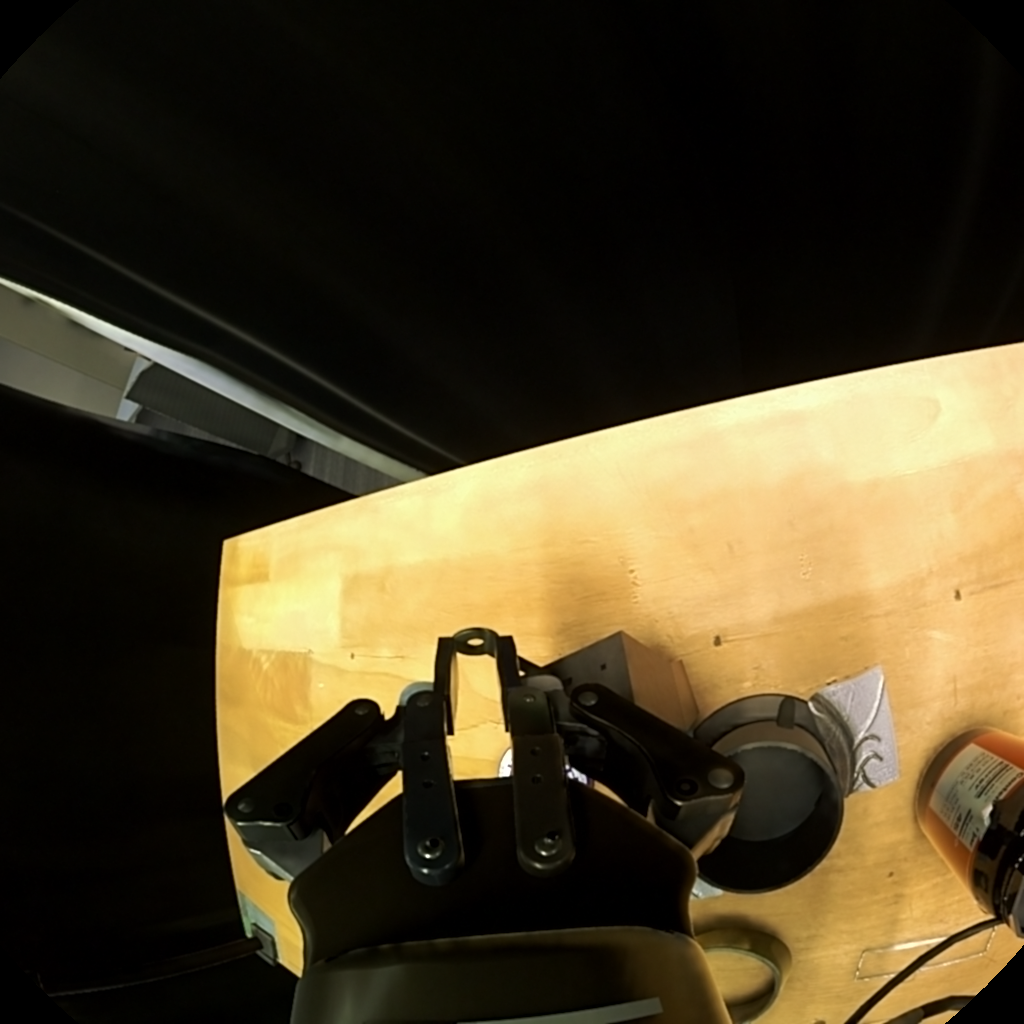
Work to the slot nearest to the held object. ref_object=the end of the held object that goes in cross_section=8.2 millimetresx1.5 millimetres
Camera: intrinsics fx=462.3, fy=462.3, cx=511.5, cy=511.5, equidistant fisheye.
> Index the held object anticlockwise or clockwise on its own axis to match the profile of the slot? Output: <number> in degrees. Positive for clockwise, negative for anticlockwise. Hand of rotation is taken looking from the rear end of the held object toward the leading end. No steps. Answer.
4.4
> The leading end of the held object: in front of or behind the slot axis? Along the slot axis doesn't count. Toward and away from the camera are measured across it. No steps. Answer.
behind
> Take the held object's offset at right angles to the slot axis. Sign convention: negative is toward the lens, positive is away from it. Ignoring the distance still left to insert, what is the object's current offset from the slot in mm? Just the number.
6.4
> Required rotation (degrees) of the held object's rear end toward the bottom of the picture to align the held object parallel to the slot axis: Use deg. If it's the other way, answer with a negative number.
0.0
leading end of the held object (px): (545,676)
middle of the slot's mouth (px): (563,684)
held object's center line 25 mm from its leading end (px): (508,659)
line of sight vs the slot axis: 41.5 degrees
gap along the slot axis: 5.5 mm
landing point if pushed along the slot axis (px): (553,680)
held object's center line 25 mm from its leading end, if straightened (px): (508,658)
